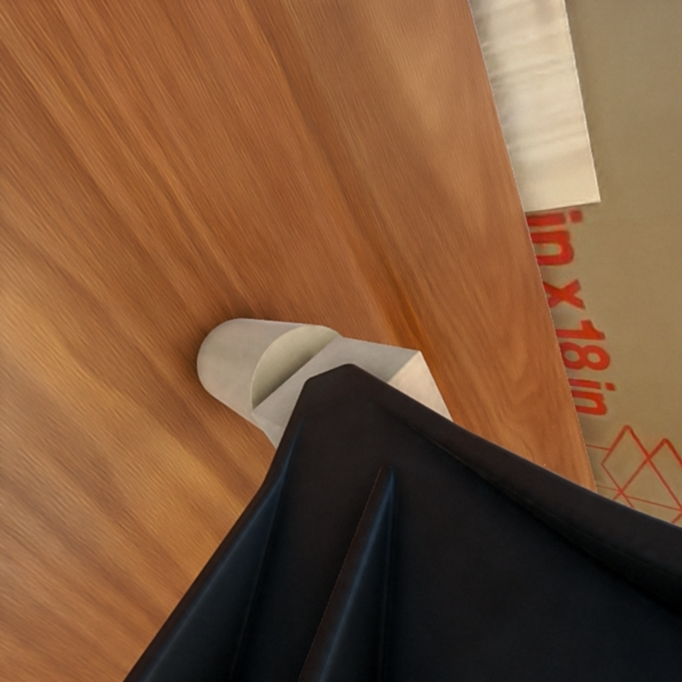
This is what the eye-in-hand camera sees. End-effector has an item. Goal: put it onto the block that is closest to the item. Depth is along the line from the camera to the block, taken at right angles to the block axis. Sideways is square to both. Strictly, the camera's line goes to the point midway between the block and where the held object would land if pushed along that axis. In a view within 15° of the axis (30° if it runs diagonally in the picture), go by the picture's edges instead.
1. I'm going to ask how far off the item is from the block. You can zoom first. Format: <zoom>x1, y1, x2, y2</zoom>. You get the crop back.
<zoom>140, 220, 450, 530</zoom>
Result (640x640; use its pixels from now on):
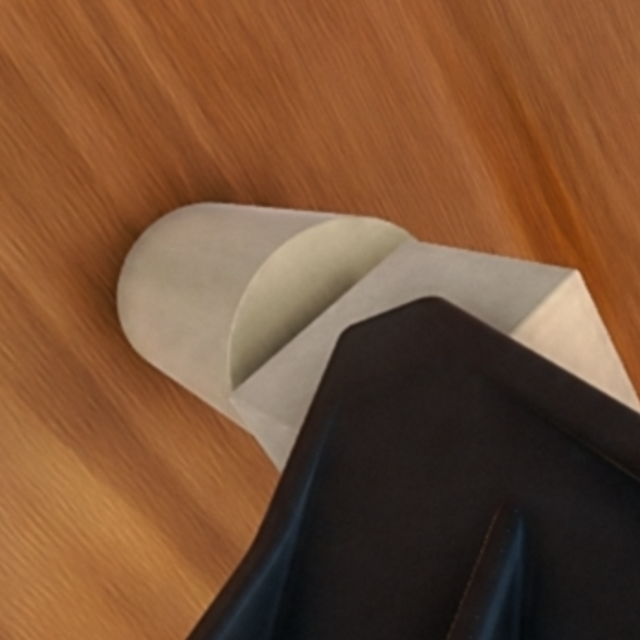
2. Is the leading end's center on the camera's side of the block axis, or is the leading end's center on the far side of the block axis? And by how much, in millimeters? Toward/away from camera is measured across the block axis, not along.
Far side, 3.6 mm
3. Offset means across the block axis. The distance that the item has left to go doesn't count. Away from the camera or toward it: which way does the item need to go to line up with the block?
toward
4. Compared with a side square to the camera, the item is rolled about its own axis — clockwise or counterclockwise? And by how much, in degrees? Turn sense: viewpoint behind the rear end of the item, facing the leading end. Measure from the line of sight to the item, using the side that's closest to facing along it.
Clockwise, 28°
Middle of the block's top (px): (347, 342)
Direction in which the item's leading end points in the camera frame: [-0.60, -0.13, 0.79]
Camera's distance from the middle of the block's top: 12.7 cm
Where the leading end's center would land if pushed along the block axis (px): (347, 388)
